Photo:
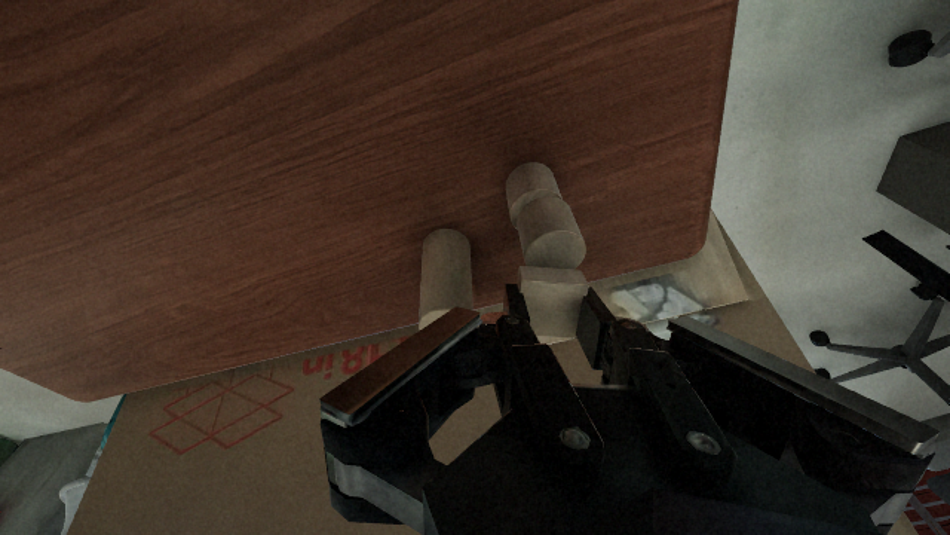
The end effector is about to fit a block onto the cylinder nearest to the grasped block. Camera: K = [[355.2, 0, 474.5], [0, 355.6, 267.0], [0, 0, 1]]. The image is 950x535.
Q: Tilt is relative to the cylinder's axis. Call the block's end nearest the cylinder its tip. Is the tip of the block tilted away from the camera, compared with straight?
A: Yes
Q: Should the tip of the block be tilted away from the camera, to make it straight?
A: No
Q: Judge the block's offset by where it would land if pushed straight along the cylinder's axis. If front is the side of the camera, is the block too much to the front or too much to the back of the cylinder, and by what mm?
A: Too much to the back, 16 mm.
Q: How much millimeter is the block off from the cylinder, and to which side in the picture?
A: 9 mm to the left
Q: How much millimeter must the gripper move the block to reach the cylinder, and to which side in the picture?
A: 9 mm to the right
